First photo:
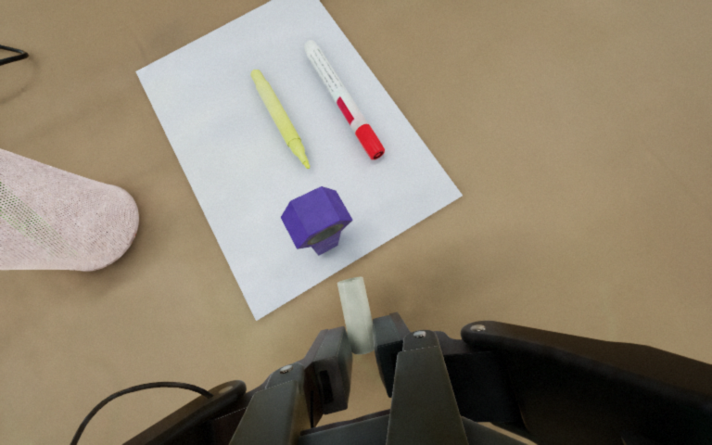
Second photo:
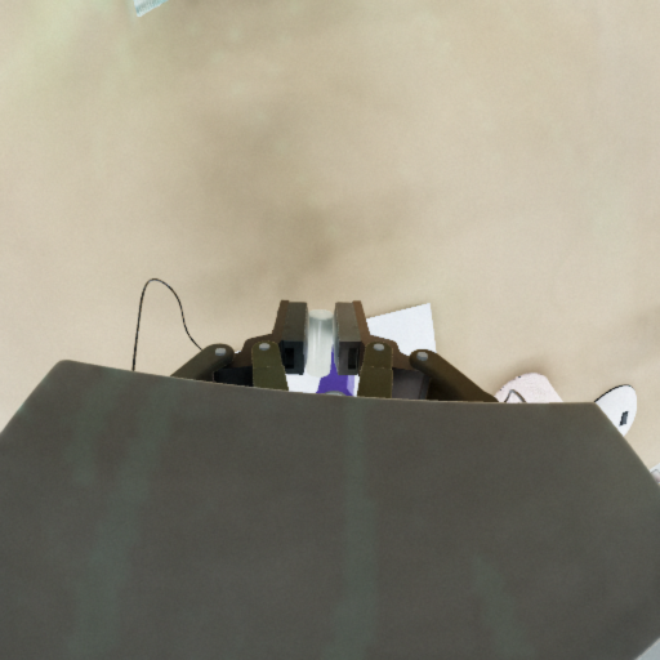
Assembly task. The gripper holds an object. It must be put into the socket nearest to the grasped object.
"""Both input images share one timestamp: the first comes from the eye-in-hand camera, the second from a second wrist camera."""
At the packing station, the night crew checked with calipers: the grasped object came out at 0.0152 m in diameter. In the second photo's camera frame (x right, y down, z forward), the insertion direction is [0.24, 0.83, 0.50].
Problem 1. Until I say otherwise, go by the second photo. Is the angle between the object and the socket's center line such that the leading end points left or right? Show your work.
Leading end at [317, 370]
30 mm back along its center line: [320, 327]
If it were straight, that would be at [304, 330]
The difference has a component of 15.8 px right
At about 1.72 px/mm, that's 15.8 / 1.72 = 9.2 mm
Its back end leans asin(9.2 / 30) = 18° that way, so its leading end points left
Answer: left
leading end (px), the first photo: [350, 279]
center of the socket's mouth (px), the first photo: [325, 234]
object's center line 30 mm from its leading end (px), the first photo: [361, 332]
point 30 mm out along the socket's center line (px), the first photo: [349, 278]
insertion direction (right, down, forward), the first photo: [-0.49, -0.85, 0.19]
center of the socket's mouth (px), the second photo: [329, 403]
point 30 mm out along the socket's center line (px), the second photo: [318, 369]
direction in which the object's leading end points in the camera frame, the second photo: [-0.06, 0.90, 0.43]
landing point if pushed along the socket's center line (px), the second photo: [329, 405]
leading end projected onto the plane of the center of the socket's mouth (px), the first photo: [325, 234]
